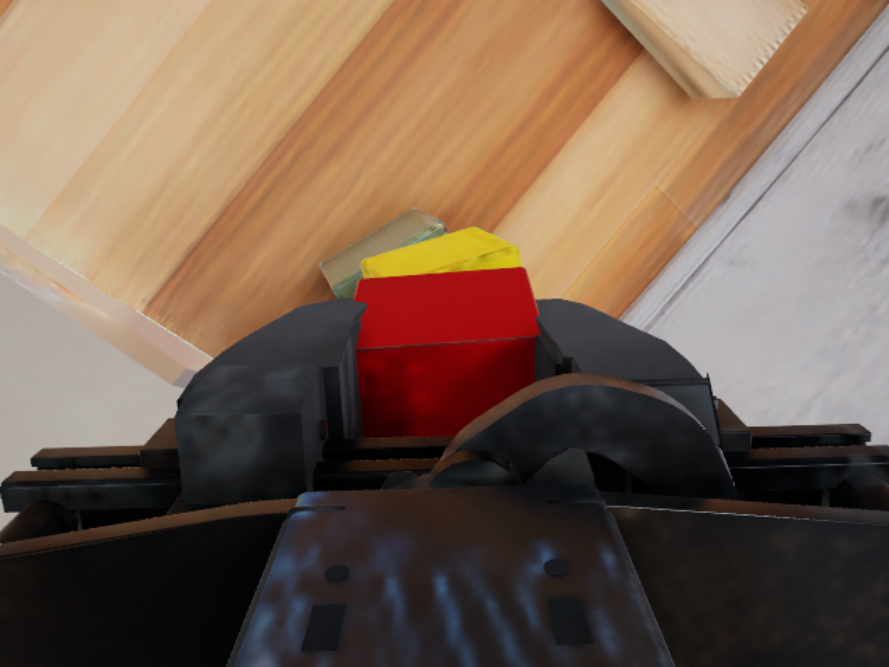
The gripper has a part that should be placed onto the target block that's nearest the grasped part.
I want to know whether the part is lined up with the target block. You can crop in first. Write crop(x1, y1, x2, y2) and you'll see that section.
crop(170, 90, 640, 560)
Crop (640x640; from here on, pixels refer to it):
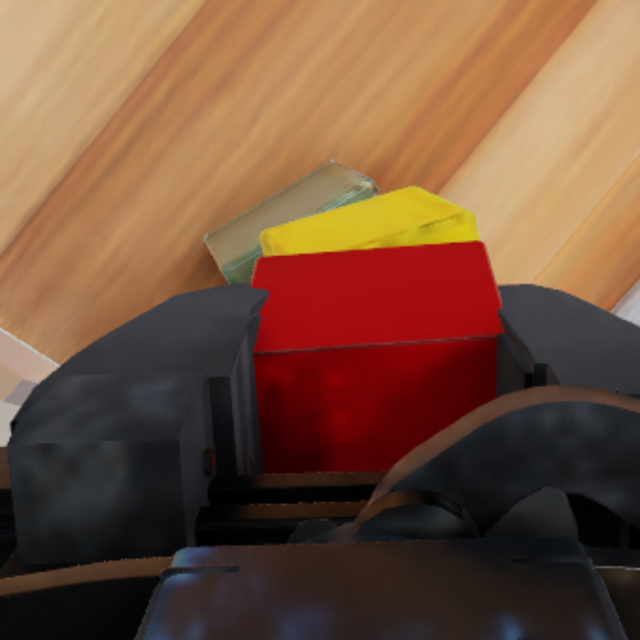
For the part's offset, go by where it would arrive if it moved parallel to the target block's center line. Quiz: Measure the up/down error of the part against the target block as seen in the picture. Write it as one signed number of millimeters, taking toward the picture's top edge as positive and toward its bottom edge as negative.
+2.3 mm
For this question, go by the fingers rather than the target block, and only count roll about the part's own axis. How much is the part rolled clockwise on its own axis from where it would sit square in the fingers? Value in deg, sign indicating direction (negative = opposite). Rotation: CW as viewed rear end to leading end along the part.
-3
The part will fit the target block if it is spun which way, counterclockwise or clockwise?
counterclockwise
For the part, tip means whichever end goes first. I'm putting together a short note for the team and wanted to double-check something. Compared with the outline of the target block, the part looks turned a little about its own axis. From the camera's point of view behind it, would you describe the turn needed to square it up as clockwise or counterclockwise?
Counterclockwise
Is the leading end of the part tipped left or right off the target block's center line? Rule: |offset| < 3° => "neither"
Right
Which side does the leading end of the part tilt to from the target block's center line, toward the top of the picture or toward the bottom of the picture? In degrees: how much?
Up, 9°
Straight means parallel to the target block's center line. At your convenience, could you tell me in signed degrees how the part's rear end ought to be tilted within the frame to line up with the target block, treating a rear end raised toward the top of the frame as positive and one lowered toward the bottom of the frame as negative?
+9°
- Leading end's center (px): (378, 345)
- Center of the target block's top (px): (407, 330)
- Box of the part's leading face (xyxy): [255, 239, 491, 442]
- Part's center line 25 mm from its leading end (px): (379, 442)
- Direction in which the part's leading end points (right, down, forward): [0.00, -0.42, 0.91]
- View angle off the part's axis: 26°
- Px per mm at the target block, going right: 6.5
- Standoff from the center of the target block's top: 0.0133 m
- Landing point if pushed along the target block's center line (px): (353, 319)
